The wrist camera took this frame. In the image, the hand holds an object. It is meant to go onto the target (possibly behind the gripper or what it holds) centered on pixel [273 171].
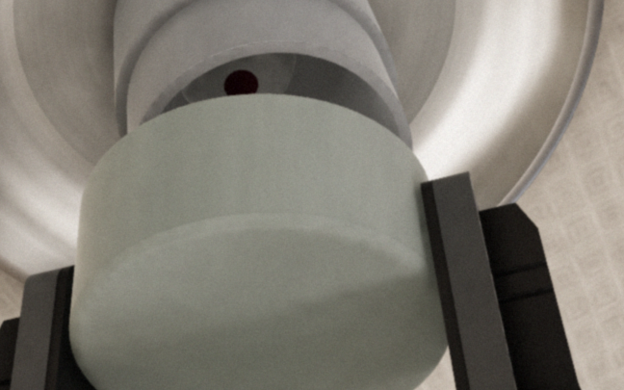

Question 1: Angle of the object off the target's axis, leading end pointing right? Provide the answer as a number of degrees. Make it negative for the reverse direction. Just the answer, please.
7
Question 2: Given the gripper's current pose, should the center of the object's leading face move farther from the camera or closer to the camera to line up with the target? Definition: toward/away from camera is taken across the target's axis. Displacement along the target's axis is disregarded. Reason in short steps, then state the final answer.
Leading end at (258, 221), target at (273, 171)
Gap along the axis ≈ 13.7 mm
Pushed straight on, it lands at (249, 172)
Its miss has a component of 4.3 px closer to the camera
Scale that way ≈ 5.35 px/mm
Offset = 4.3 / 5.35 = 0.8 mm
=> Farther
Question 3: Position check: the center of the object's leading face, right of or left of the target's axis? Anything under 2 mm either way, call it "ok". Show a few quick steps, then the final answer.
Leading end at (258, 221), target at (273, 171)
Gap along the axis ≈ 13.7 mm
Pushed straight on, it lands at (249, 172)
Its miss has a component of 24.3 px left
Scale that way ≈ 6.36 px/mm
Offset = 24.3 / 6.36 = 3.8 mm
=> Left
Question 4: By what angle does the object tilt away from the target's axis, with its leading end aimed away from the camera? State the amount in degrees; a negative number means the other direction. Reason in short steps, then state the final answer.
If it were straight, the object would be seen about 35° from end-on
It's seen about 49° from end-on
Its back end leans 49 - 35 = 14° farther from the camera, so its leading end points closer to the camera
=> -14
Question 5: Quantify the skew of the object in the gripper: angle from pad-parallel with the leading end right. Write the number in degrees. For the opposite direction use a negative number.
0
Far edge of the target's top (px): (296, 281)
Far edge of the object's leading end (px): (285, 321)
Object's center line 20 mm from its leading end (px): (263, 333)
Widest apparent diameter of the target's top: 286 px
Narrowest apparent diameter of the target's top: 237 px
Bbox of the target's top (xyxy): [129, 41, 413, 284]
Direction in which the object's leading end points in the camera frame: [-0.07, -0.76, 0.64]
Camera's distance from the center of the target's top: 17.8 cm
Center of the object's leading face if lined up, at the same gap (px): (285, 220)
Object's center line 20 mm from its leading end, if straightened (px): (275, 306)
